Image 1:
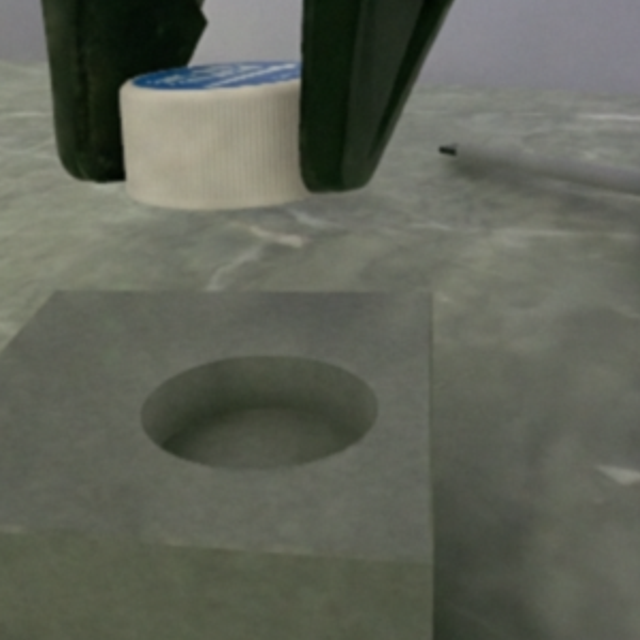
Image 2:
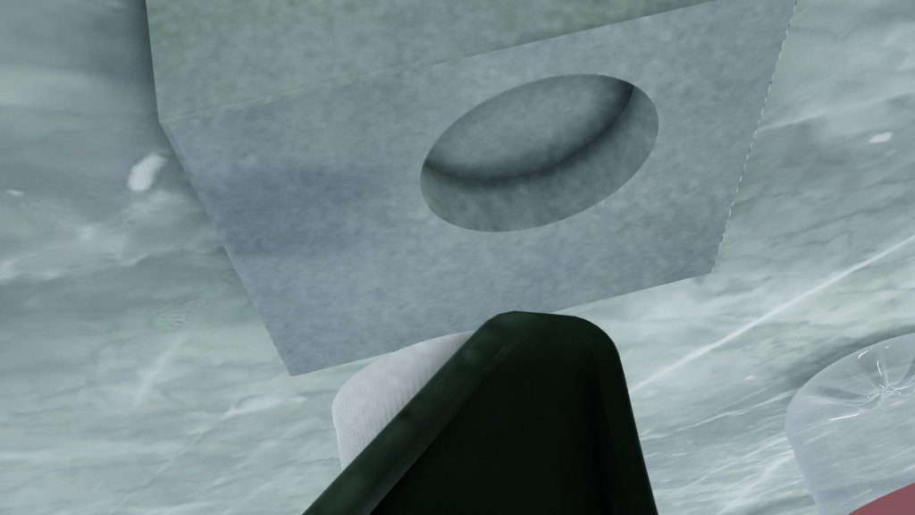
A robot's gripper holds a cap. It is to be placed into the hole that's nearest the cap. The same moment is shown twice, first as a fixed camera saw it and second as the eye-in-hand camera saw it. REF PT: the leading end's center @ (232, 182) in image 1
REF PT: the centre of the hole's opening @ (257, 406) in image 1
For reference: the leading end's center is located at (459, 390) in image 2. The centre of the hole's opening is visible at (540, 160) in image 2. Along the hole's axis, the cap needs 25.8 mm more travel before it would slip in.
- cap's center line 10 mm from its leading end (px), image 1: (229, 110)
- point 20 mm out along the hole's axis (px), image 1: (248, 265)
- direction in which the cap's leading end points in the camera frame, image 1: [0.08, 0.93, 0.35]
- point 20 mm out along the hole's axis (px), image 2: (587, 293)
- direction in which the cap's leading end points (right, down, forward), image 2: [-0.19, -0.84, 0.51]
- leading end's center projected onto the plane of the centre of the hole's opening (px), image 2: (412, 212)
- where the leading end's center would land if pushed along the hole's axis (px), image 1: (244, 350)
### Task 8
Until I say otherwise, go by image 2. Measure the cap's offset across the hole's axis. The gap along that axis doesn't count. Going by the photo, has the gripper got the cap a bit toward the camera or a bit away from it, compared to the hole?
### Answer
A bit away from the camera, 2.6 mm.
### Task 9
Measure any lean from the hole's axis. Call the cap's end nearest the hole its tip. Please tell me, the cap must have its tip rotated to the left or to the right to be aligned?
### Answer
To the left.
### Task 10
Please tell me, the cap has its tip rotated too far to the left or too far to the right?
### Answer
Too far to the right.
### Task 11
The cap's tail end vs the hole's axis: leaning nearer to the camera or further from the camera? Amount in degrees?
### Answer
nearer, 0.5°
